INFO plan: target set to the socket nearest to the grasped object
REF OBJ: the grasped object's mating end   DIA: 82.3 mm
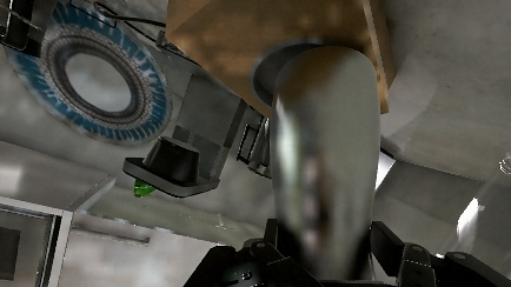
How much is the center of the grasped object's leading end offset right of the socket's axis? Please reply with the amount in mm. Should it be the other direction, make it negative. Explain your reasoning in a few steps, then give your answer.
Leading end at (323, 83), socket at (303, 86)
Gap along the axis ≈ 4.4 mm
Pushed straight in, it lands at (323, 78)
Its miss has a component of 20.6 px right
Scale that way ≈ 1.19 px/mm
Offset = 20.6 / 1.19 = 17.3 mm
=> +17.3

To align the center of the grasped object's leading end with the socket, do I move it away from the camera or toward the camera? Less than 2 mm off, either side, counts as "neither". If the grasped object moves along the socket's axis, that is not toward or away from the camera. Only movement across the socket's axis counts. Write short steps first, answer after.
Leading end at (323, 83), socket at (303, 86)
Gap along the axis ≈ 4.4 mm
Pushed straight in, it lands at (323, 78)
Its miss has a component of 6.0 px toward the camera
Scale that way ≈ 0.8 px/mm
Offset = 6.0 / 0.8 = 7.5 mm
=> Away

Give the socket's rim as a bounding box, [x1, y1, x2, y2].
[253, 43, 355, 113]

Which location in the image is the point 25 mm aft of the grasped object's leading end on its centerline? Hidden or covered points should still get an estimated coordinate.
(323, 112)

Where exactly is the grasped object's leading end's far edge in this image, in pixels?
(321, 109)

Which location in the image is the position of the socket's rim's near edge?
(300, 43)
